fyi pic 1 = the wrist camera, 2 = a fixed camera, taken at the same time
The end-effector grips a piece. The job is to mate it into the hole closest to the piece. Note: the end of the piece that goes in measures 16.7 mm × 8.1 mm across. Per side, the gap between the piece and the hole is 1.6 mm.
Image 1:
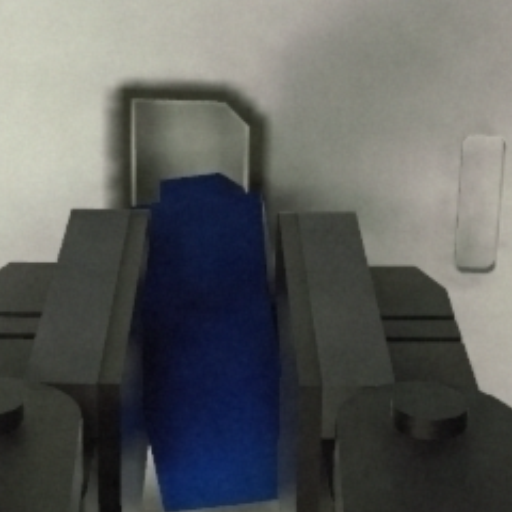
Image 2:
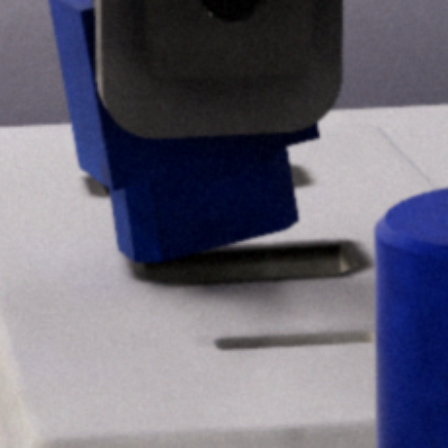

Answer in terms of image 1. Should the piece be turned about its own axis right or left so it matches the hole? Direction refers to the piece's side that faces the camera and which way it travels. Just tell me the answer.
Right
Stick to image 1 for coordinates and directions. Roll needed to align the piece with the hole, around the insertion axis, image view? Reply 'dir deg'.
cw 10
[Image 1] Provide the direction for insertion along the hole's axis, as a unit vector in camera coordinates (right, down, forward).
[-0.03, -0.32, 0.95]
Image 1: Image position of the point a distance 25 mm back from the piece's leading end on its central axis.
(215, 403)
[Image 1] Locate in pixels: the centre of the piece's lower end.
(213, 249)
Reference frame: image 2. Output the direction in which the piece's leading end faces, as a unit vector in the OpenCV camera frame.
[0.19, 0.94, 0.29]
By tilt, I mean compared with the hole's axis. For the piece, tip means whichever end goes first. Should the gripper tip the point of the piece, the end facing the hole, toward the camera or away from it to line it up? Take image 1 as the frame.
Away from it
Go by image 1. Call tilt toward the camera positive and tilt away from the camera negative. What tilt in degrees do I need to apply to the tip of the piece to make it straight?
-9°
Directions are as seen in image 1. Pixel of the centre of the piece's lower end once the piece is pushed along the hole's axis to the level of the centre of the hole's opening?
(213, 236)
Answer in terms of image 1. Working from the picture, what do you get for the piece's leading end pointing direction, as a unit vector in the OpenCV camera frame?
[-0.04, -0.46, 0.89]
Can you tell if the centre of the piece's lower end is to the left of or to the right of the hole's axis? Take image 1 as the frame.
Right
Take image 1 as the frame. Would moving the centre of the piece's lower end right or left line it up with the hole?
Left
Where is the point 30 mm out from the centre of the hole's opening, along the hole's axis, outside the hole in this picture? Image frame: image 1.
(183, 328)
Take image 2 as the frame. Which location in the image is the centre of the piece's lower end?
(211, 238)
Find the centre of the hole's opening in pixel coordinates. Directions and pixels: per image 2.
(249, 263)
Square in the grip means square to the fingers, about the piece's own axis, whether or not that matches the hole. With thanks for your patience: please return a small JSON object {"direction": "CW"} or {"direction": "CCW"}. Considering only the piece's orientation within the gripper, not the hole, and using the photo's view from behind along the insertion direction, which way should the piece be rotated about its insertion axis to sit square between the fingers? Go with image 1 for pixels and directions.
{"direction": "CW"}
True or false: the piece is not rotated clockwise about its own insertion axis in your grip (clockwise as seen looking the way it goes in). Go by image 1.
True
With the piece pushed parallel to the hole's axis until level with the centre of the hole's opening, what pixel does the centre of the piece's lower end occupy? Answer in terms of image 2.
(212, 271)
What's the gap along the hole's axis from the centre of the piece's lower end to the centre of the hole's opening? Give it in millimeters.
3.3 mm
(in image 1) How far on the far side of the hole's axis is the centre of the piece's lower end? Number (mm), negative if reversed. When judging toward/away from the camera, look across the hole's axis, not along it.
3.9
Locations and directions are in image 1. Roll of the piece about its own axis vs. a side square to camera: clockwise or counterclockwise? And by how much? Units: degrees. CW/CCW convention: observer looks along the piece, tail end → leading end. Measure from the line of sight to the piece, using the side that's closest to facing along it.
Counterclockwise, 8 deg
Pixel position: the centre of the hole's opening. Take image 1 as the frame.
(189, 198)
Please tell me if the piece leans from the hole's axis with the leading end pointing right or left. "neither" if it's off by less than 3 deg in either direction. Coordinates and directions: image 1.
neither
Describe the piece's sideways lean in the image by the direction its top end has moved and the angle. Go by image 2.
Left, 8°
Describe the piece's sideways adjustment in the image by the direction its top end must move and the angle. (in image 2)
Right, 8°
